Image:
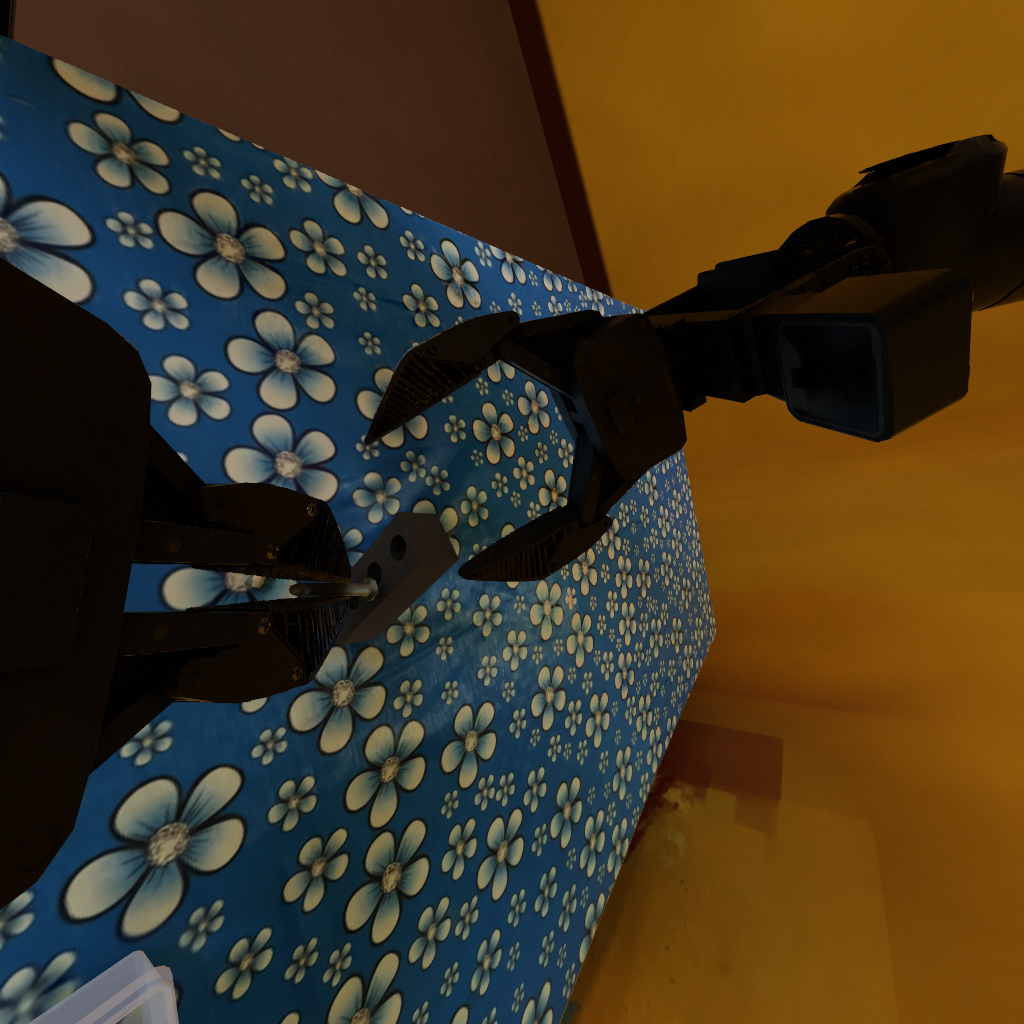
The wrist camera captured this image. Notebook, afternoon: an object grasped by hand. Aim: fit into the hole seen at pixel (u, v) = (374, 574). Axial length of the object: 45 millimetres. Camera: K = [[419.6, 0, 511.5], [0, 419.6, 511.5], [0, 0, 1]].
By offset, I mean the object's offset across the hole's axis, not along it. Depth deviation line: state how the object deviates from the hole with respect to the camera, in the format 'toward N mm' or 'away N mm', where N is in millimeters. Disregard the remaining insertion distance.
toward 7.3 mm

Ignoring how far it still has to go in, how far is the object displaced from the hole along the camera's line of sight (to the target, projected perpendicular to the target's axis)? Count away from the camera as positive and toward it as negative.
-7.3 mm

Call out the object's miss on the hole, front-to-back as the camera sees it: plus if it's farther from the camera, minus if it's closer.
-7.3 mm

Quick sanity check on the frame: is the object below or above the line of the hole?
Below

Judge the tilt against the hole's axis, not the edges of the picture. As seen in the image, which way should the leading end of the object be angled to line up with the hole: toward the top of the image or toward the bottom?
top

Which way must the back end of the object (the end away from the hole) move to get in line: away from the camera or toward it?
Away from the camera
